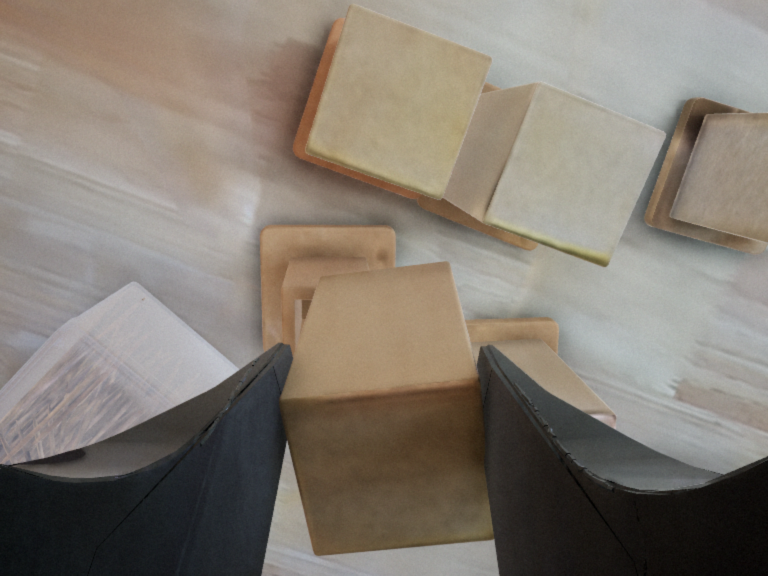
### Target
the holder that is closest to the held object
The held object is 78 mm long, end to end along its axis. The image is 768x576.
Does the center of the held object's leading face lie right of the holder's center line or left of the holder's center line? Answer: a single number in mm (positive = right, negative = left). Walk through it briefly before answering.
Leading end at (392, 328), holder at (328, 330)
Gap along the axis ≈ 8.2 mm
Pushed straight on, it lands at (390, 321)
Its miss has a component of 62.8 px right
Scale that way ≈ 2.93 px/mm
Offset = 62.8 / 2.93 = 21.4 mm
Answer: 21.4

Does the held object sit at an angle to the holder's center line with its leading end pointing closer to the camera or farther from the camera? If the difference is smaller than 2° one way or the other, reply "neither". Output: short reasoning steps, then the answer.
If it were straight, the held object would be seen about 18° from end-on
It's seen about 24° from end-on
Its rear end leans 24 - 18 = 6° farther from the camera, so its leading end points closer to the camera
Answer: closer

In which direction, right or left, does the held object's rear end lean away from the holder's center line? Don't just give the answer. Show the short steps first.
Leading end at (392, 328)
50 mm back along its center line: (392, 407)
If it were straight, that would be at (411, 388)
The difference has a component of 21.1 px left
At about 3.9 px/mm, that's 21.1 / 3.9 = 5.4 mm
Its rear end leans asin(5.4 / 50) = 6° that way, so its leading end points right
Answer: left

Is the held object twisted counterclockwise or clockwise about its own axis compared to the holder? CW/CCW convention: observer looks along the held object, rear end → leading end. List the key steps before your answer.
Across its leading end, its midline runs from (329, 336) to (456, 320)
Matched to the holder, that would run from (328, 327) to (457, 330)
So it's rolled about 9° counterclockwise
Answer: counterclockwise

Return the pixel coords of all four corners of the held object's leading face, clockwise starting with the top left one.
(318, 276), (449, 259), (463, 378), (340, 392)

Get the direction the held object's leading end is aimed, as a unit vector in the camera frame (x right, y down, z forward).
[0.01, -0.35, 0.94]

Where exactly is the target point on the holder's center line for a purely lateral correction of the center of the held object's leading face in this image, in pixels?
(328, 338)
